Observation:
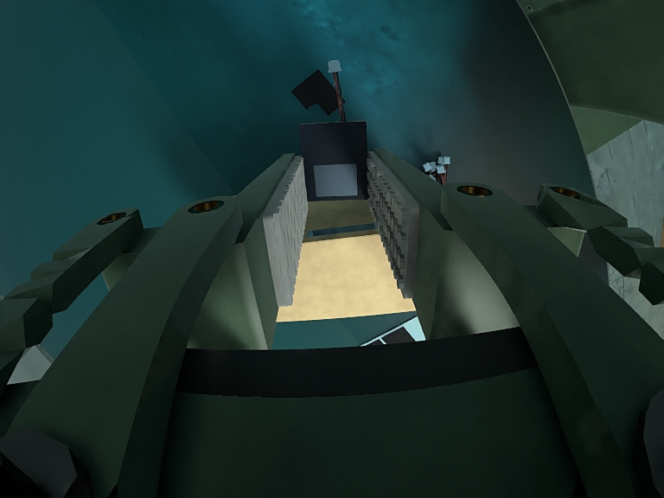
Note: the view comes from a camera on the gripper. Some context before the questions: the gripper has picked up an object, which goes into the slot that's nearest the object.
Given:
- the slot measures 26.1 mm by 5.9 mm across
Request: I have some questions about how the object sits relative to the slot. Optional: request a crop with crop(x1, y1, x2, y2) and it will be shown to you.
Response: crop(250, 40, 490, 280)
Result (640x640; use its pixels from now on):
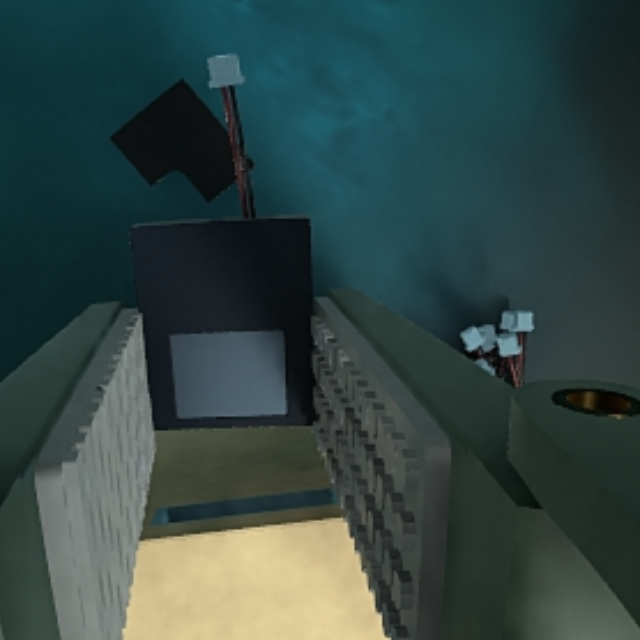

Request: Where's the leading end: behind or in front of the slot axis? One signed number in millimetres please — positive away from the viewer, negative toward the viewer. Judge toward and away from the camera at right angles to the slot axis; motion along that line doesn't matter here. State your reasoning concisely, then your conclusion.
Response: Leading end at (233, 422), slot at (246, 505)
Gap along the axis ≈ 12.5 mm
Pushed straight in, it lands at (245, 498)
Its miss has a component of 7.2 px away from the viewer
Scale that way ≈ 2.51 px/mm
Offset = 7.2 / 2.51 = 2.9 mm
Answer: +2.9

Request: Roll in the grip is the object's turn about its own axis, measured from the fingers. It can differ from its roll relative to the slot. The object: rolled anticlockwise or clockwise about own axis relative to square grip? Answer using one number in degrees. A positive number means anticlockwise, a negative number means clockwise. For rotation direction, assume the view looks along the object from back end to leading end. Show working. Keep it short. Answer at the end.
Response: Across its leading end, its midline runs from (151, 425) to (315, 420)
Square in the fingers, that would run from (151, 428) to (315, 417)
So it's rolled about 5° clockwise
Answer: -5

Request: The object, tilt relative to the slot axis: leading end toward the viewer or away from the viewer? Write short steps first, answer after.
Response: If it were straight, the object would be seen about 73° from end-on
It's seen about 69° from end-on
Its back end leans 73 - 69 = 4° toward the viewer, so its leading end points away from the viewer
Answer: away
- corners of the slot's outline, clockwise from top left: (165, 508), (331, 488), (333, 503), (160, 524)
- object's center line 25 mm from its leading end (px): (222, 257)
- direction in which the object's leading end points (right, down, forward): [0.06, 0.87, 0.50]
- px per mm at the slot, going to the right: 6.6
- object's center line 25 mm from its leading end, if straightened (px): (204, 258)
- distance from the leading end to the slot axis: 2.9 mm
